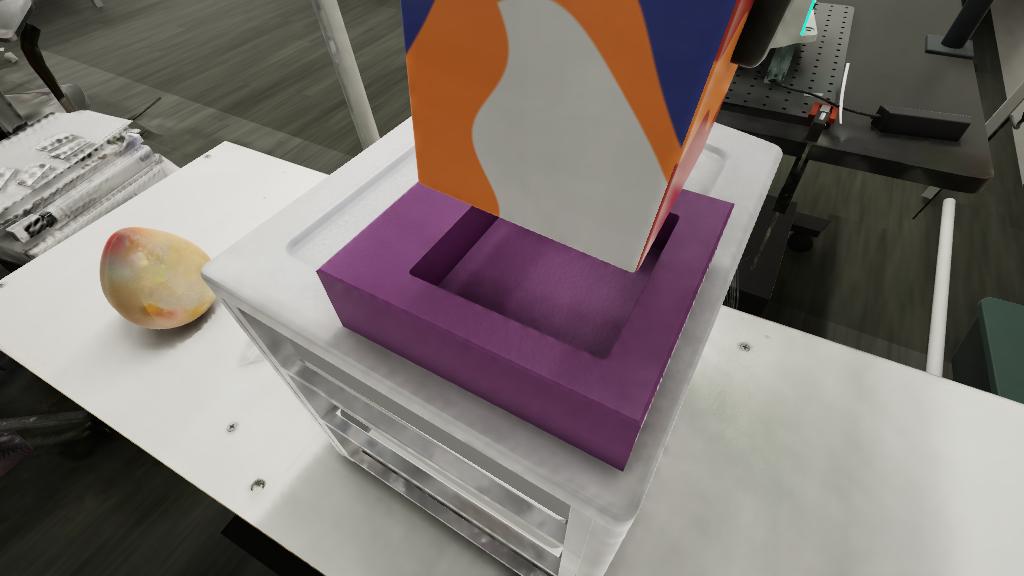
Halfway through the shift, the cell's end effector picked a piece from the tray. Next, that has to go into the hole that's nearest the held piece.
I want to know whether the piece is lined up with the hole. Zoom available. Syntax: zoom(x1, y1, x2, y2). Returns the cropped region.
zoom(240, 0, 740, 500)
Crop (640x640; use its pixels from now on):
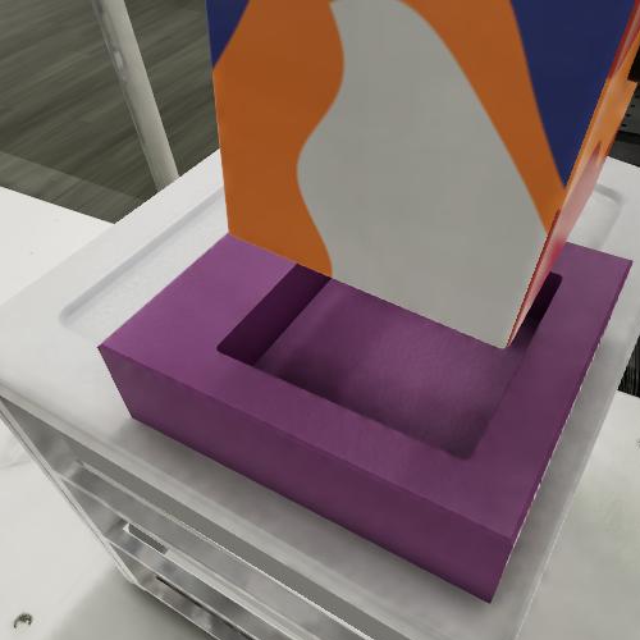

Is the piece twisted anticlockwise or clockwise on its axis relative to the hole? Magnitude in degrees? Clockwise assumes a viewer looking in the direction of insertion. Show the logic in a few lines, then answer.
Across its lower end, its midline runs from [304, 171] to [554, 263]
Matched to the hole, that would run from [305, 171] to [554, 264]
So it's rolled about 1° anticlockwise
Final answer: 1° anticlockwise

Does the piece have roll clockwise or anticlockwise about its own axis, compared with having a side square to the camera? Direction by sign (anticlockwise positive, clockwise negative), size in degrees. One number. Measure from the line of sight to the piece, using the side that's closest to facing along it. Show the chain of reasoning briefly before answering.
Across its lower end, its midline runs from [304, 171] to [554, 263]
Square to the camera, that would run from [287, 193] to [560, 237]
So it's rolled about 19° clockwise
Final answer: -19

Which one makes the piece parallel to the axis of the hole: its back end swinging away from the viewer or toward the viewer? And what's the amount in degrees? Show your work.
Lower end at [421, 214]
30 mm back along its center line: [448, 63]
If it were straight, that would be at [432, 63]
The difference has a component of 1.0 px away from the viewer
At about 2.5 px/mm, that's 1.0 / 2.5 = 0.4 mm
Its back end leans asin(0.4 / 30) = 1° that way, so its lower end points toward the viewer
Final answer: 1° toward
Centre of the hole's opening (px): [396, 311]
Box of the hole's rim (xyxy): [213, 209, 564, 461]
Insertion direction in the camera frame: [0.03, 0.66, 0.75]
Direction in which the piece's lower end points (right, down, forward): [-0.06, 0.66, 0.75]
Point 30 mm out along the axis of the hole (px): [401, 203]

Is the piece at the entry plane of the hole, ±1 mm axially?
No
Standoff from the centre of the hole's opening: 27.4 mm
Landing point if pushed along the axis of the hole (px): [414, 312]
